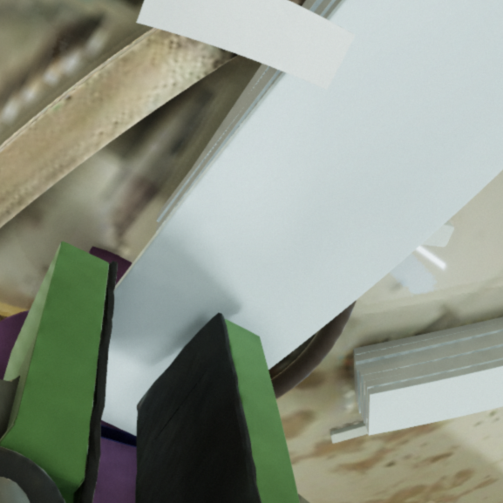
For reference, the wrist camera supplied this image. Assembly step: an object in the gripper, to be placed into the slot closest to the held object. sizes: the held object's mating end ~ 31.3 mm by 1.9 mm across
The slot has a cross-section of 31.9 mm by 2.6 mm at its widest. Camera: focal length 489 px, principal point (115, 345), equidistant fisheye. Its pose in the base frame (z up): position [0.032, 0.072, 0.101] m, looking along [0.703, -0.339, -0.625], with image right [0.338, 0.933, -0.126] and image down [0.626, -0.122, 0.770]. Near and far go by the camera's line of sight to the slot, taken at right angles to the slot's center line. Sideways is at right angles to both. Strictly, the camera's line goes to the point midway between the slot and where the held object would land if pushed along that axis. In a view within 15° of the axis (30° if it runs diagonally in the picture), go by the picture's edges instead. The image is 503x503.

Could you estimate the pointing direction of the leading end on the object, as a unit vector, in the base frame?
[0.66, -0.75, 0.08]
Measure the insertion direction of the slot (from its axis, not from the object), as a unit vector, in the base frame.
[0.68, -0.73, 0.00]
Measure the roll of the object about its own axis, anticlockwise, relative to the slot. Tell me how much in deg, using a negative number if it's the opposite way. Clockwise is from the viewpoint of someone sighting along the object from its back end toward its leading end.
-8
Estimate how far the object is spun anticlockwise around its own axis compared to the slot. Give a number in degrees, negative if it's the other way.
-8
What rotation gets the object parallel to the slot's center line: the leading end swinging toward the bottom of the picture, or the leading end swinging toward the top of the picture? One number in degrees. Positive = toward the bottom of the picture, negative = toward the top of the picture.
-1
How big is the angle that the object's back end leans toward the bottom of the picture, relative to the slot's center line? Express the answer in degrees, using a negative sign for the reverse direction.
-1
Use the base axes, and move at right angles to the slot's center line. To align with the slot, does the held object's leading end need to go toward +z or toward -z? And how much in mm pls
+z, 1.9 mm
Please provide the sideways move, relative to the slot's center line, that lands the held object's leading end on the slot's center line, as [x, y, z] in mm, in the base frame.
[-0.6, -0.6, 1.9]
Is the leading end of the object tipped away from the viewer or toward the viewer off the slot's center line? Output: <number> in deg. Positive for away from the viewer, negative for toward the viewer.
-4
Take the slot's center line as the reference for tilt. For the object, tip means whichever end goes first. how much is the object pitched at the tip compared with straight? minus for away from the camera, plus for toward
+4°
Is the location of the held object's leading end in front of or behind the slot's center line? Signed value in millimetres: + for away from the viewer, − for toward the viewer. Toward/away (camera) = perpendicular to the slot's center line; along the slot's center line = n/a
2.1
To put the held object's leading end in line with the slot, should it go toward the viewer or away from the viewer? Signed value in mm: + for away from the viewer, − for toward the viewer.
-2.1
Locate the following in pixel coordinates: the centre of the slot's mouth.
(94, 429)
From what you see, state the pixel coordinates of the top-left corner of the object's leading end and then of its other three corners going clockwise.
(40, 385), (163, 442), (162, 449), (38, 392)
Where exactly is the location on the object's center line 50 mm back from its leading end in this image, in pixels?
(257, 263)
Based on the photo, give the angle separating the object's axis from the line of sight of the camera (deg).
41 degrees
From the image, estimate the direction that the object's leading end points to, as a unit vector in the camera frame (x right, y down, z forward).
[-0.48, 0.56, 0.67]
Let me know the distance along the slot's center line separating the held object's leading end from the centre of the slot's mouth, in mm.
2.2 mm
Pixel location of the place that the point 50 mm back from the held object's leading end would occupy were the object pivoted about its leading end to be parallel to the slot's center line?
(254, 276)
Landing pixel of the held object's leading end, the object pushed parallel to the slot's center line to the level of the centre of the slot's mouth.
(99, 422)
